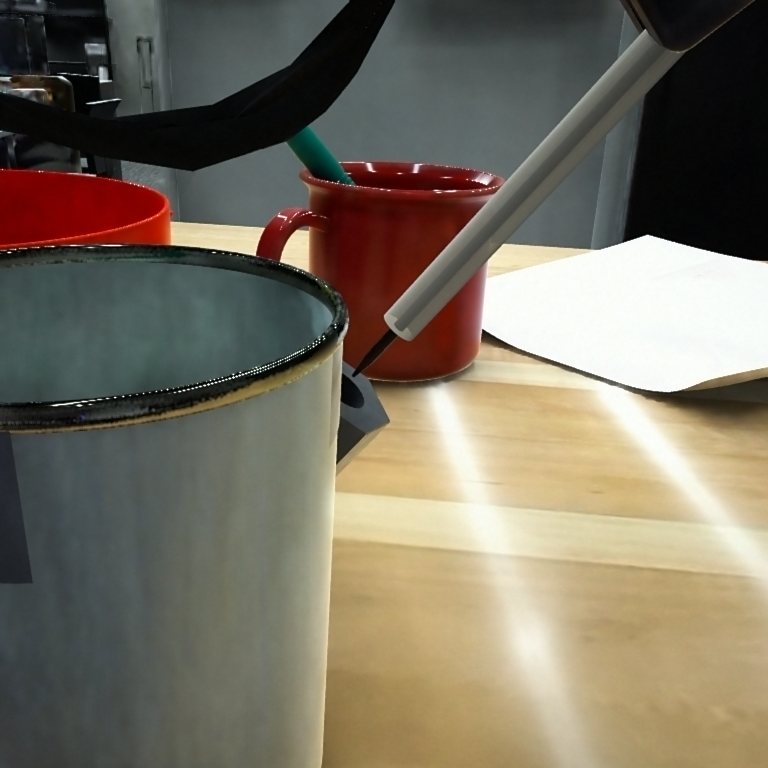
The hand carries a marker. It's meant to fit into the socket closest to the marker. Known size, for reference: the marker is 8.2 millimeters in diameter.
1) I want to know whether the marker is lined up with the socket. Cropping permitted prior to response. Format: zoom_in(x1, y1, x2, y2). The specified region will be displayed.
zoom_in(290, 300, 450, 460)
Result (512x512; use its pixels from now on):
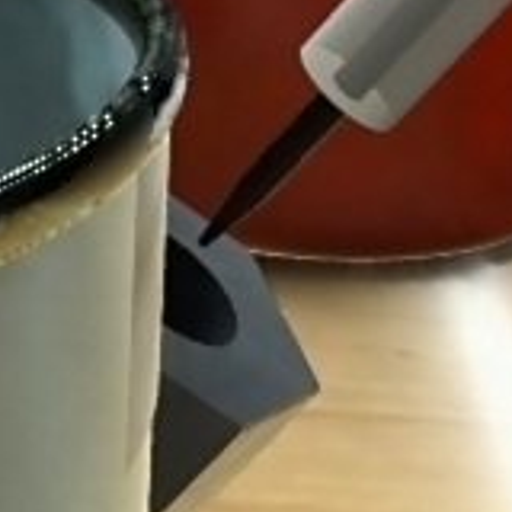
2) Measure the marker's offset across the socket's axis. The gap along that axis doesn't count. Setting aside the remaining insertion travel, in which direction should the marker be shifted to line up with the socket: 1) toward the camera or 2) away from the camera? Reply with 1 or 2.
2
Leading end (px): (201, 244)
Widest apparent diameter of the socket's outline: 173 px
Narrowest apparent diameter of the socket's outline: 74 px
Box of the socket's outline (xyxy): [102, 217, 238, 347]
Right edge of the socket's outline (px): (234, 340)
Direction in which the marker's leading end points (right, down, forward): [-0.64, 0.66, 0.39]
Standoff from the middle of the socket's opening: 5.5 mm
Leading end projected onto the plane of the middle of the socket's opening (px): (153, 295)
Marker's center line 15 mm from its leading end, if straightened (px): (337, 97)
